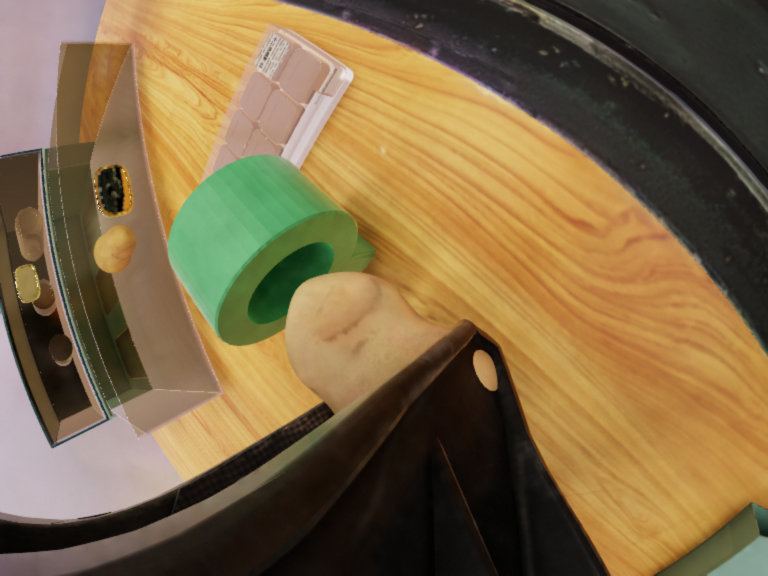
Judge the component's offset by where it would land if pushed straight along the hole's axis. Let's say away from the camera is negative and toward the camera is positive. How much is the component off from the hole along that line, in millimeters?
+12.8 mm
